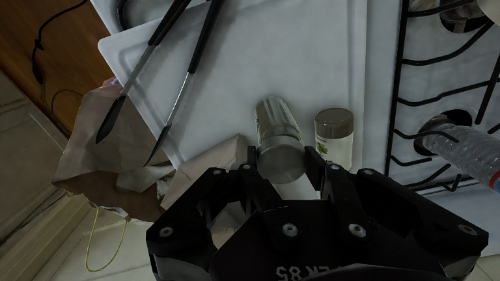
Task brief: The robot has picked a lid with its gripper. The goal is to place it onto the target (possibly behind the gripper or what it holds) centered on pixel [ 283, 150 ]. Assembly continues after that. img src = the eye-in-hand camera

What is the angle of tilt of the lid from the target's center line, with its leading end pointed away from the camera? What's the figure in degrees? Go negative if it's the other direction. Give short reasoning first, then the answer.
If it were straight, the lid would be seen about 38° from end-on
It's seen about 39° from end-on
Its back end leans 39 - 38 = 1° further from the camera, so its leading end points nearer to the camera
Final answer: -1
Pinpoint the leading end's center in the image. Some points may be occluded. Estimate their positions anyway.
(279, 156)
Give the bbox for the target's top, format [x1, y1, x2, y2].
[262, 132, 304, 167]
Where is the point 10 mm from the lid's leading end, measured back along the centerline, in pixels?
(281, 164)
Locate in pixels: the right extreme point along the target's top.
(304, 144)
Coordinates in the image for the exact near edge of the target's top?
(278, 133)
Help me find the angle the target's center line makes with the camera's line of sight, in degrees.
37 degrees
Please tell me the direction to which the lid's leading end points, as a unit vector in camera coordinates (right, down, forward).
[-0.02, -0.55, 0.84]
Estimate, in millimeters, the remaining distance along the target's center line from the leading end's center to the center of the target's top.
7.2 mm
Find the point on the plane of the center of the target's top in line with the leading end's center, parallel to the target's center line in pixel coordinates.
(278, 152)
